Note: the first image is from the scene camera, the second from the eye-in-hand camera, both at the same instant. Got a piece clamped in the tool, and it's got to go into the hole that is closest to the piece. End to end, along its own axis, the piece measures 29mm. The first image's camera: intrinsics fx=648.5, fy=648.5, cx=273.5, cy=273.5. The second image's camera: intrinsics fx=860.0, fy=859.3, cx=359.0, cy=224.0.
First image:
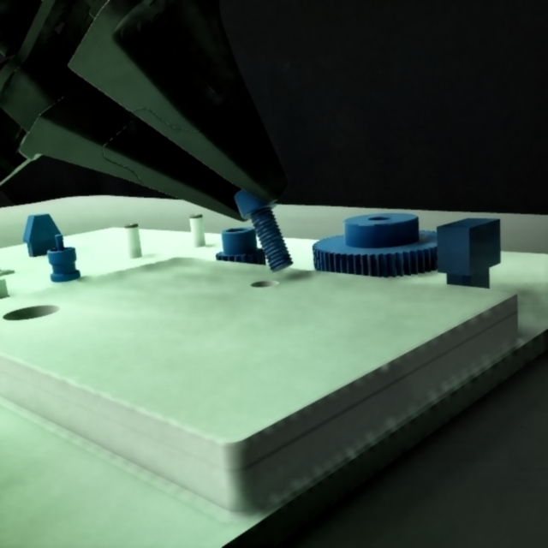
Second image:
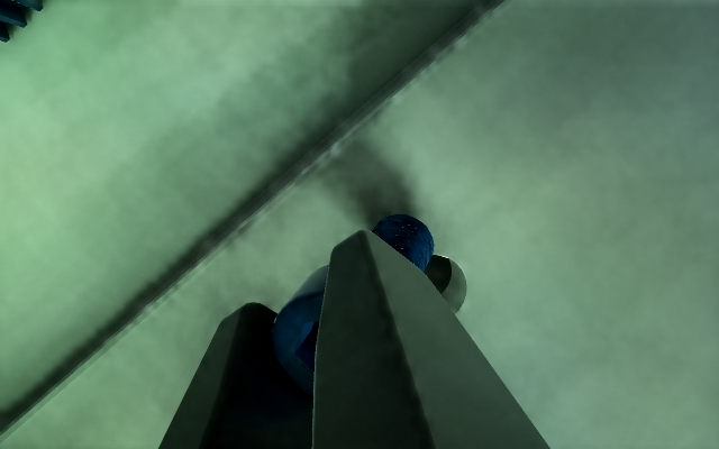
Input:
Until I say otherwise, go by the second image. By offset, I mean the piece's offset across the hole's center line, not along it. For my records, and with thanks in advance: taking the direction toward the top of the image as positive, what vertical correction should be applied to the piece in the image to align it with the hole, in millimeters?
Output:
-6.7 mm

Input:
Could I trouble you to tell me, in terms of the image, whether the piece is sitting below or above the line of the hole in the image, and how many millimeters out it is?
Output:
Above, 6.7 mm

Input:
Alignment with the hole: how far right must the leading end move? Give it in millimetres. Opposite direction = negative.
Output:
4.3

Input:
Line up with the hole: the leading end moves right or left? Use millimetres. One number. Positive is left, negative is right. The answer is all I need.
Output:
-4.3

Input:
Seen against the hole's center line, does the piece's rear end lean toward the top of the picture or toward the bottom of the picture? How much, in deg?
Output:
15° down

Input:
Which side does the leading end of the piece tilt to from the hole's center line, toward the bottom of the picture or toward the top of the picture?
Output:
up

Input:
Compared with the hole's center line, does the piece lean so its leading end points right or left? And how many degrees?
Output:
19° right

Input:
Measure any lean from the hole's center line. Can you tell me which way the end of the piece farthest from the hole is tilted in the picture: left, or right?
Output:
Left

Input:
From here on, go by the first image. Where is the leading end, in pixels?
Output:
(282, 268)

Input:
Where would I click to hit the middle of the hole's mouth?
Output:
(264, 283)

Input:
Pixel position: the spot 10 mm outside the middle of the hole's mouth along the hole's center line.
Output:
(261, 253)

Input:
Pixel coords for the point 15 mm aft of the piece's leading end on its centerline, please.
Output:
(265, 226)

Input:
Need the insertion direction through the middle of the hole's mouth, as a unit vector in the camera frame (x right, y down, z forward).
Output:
[0.09, 0.97, 0.21]

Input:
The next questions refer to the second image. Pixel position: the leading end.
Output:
(403, 242)

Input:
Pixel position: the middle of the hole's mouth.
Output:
(432, 288)

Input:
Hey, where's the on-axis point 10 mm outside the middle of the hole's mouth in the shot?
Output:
(441, 303)

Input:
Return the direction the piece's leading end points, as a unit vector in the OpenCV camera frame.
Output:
[0.30, -0.36, 0.88]

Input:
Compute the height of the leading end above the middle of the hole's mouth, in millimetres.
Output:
3.7

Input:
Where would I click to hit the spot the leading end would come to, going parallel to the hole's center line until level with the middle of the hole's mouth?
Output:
(400, 239)

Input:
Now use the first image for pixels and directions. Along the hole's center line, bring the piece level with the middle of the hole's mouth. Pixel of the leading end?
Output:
(283, 278)
